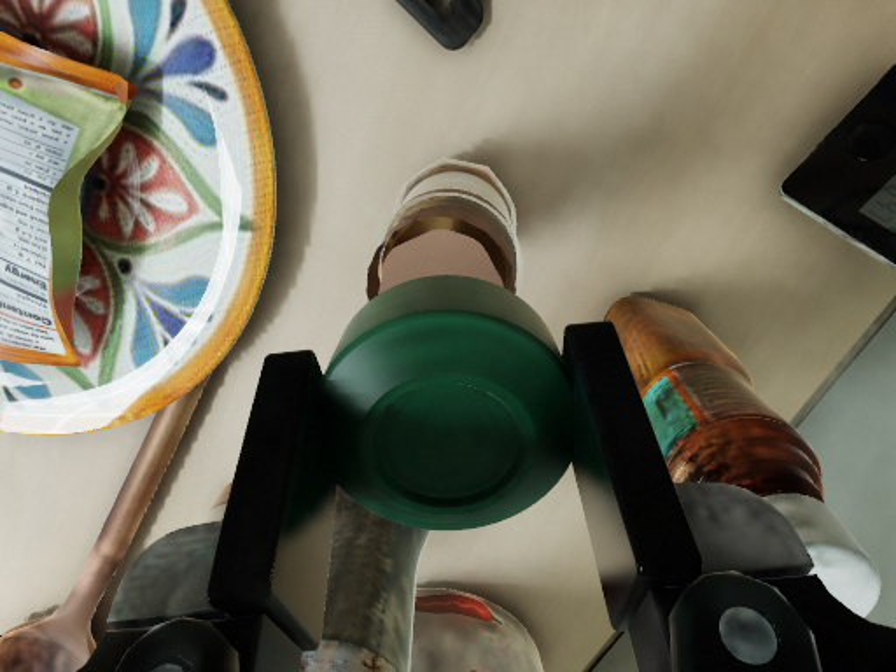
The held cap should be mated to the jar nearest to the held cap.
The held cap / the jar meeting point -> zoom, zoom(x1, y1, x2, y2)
zoom(310, 140, 690, 520)
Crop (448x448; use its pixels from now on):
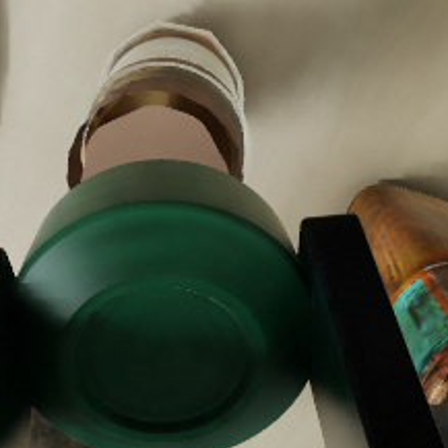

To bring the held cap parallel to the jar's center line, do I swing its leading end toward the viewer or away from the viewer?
Away

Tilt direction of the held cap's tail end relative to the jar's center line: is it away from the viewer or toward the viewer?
Away

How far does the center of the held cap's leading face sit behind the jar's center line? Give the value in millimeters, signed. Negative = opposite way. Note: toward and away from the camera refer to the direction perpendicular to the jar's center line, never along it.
4.3

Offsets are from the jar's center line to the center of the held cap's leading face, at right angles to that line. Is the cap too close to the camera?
No.

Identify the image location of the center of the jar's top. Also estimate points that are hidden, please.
(152, 179)

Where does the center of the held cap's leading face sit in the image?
(161, 282)

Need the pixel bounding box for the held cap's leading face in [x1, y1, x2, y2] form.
[28, 158, 295, 386]

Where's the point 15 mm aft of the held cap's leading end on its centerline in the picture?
(162, 343)

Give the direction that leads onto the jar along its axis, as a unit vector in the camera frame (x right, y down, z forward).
[0.05, -0.38, 0.92]

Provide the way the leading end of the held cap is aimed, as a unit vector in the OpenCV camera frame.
[0.00, -0.46, 0.89]

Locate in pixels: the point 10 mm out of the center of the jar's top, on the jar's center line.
(149, 196)

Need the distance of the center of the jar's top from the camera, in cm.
13.0 cm

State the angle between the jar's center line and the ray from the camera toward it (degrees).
18°

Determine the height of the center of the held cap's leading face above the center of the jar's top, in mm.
35.7 mm

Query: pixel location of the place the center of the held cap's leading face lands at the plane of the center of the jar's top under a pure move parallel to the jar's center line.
(170, 203)
